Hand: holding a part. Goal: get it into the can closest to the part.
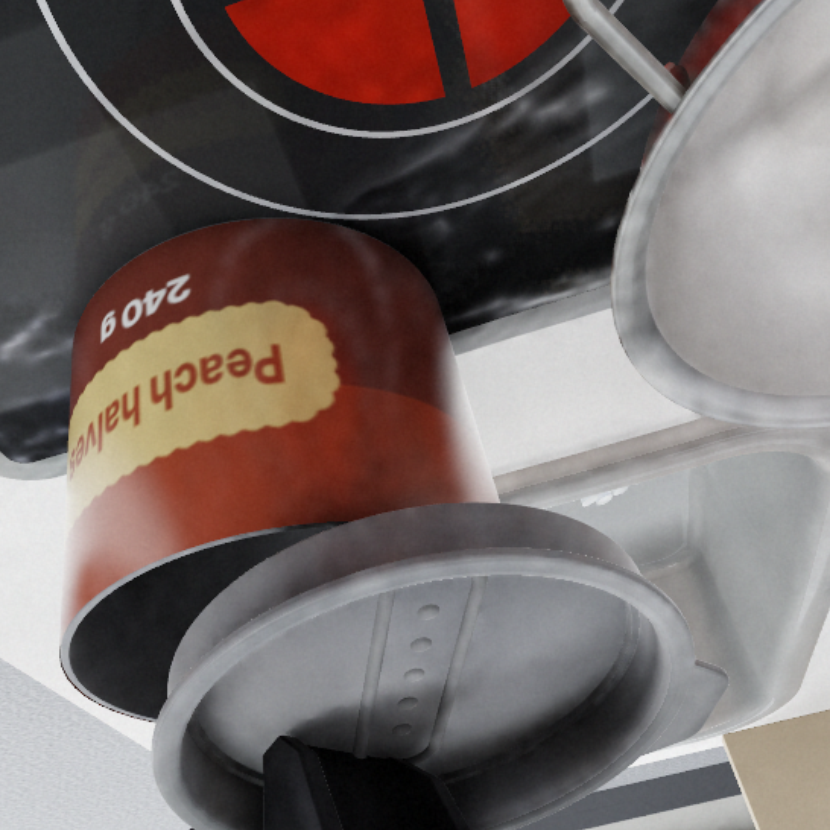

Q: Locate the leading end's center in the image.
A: (411, 664)

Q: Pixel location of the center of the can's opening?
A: (299, 643)

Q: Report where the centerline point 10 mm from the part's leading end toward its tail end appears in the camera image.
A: (429, 735)

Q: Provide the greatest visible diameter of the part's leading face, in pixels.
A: 486

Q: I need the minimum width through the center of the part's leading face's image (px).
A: 272

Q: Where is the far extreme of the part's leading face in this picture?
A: (423, 777)

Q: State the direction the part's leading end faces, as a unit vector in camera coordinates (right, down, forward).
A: [-0.16, -0.65, 0.74]

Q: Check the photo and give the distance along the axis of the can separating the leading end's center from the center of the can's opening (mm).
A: 9.3

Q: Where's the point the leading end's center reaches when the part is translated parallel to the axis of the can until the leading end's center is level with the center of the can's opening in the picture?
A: (398, 598)

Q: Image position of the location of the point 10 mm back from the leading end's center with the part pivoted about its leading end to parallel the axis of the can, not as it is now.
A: (427, 742)

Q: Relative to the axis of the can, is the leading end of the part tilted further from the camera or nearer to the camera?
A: Further

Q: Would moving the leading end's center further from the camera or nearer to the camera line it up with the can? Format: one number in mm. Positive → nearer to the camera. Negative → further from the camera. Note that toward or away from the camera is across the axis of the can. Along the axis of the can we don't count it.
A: -8.9

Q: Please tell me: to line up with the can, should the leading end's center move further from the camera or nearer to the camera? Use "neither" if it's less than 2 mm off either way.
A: Further

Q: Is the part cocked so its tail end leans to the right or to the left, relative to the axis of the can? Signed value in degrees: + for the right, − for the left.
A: 2

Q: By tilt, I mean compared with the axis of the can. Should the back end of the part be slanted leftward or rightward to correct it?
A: It should be slanted leftward.
